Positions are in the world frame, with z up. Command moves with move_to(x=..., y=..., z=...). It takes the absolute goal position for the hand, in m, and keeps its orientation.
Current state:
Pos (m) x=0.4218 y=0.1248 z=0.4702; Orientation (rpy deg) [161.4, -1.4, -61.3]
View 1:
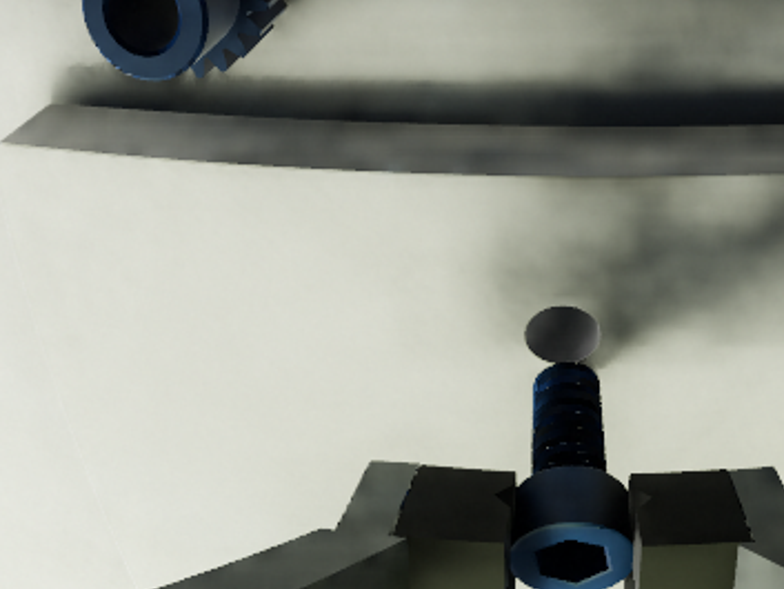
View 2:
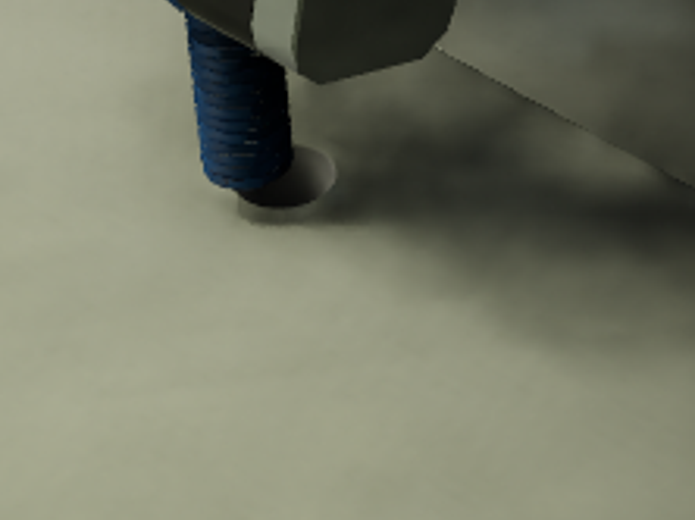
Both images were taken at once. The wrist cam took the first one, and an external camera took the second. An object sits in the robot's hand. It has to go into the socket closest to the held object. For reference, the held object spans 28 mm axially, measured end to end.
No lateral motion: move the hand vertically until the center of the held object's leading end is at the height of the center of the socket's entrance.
move_to(x=0.4218, y=0.1248, z=0.4659)
